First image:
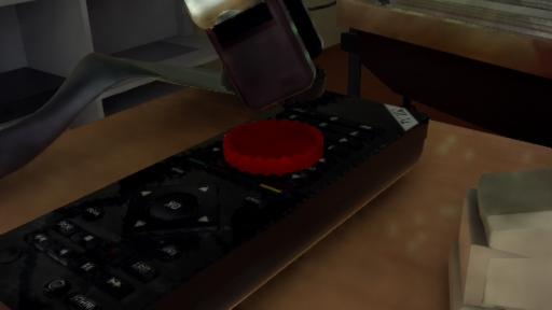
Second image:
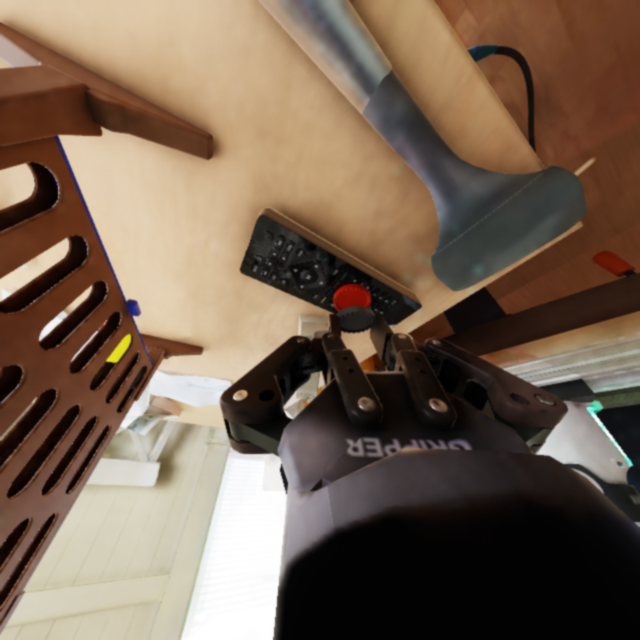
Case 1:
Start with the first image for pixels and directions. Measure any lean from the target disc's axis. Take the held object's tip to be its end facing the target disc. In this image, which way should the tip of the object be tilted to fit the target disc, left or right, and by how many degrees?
Right, 7 degrees
